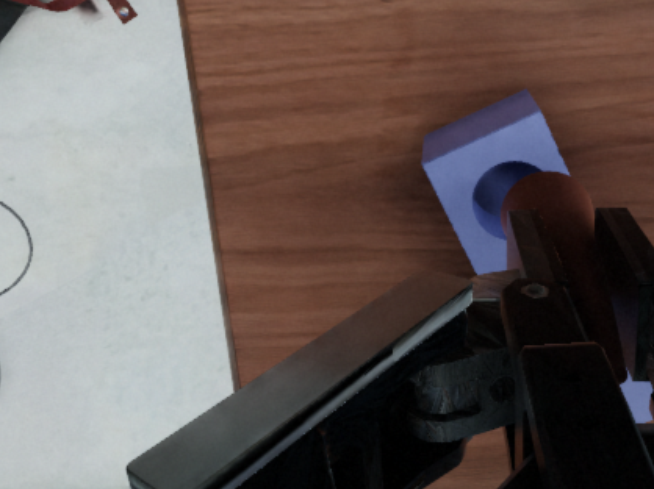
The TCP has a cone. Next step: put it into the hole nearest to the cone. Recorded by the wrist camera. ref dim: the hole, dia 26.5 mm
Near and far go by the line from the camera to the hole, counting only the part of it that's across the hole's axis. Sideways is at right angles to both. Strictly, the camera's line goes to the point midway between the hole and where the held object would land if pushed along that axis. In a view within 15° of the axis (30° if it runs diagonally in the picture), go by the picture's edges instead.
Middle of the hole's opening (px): (513,201)
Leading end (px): (546,215)
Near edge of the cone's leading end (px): (532,173)
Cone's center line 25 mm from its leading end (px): (563,253)
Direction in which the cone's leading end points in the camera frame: [0.01, -0.24, 0.97]
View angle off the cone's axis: 23°
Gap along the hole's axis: 32 mm
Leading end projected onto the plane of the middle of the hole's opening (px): (531,179)
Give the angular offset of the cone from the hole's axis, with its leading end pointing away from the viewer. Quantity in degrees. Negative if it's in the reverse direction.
-1
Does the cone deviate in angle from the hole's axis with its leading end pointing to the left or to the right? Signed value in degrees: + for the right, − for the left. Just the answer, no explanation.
-1
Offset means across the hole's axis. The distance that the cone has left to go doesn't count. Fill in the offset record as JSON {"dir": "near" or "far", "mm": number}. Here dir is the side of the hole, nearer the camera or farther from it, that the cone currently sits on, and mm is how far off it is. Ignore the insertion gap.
{"dir": "near", "mm": 5}
